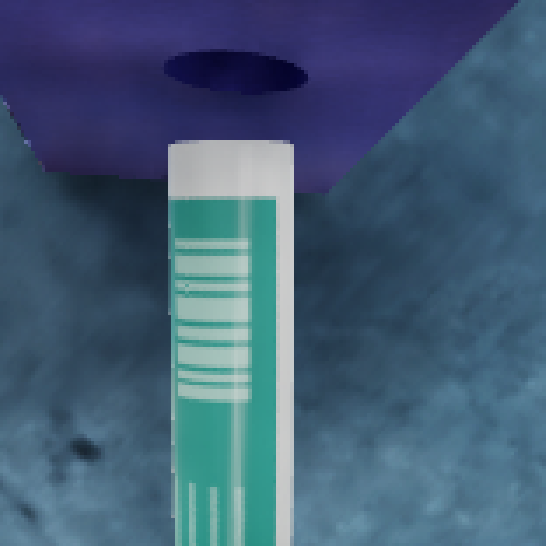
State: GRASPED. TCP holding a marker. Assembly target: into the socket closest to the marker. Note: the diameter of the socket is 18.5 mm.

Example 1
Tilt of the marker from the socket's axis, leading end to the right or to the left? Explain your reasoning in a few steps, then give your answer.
Leading end at (231, 143)
50 mm back along its center line: (233, 499)
If it were straight, that would be at (202, 509)
The difference has a component of 30.8 px to the right
At about 7.18 px/mm, that's 30.8 / 7.18 = 4.3 mm
Its rear end leans asin(4.3 / 50) = 5° that way, so its leading end points to the left
=> left
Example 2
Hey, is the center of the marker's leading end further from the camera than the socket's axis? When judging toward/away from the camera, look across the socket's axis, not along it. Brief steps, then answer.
Leading end at (231, 143), socket at (235, 73)
Gap along the axis ≈ 6.7 mm
Pushed straight in, it lands at (234, 96)
Its miss has a component of 23.4 px further from the camera
Scale that way ≈ 2.04 px/mm
Offset = 23.4 / 2.04 = 11.5 mm
=> yes
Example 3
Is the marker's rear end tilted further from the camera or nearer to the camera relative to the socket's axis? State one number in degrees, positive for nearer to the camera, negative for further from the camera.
-9
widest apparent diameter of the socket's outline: 146 px
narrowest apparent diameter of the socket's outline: 41 px
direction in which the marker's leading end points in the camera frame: [-0.01, -0.98, -0.21]
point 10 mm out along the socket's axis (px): (229, 148)
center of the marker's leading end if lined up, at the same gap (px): (231, 123)
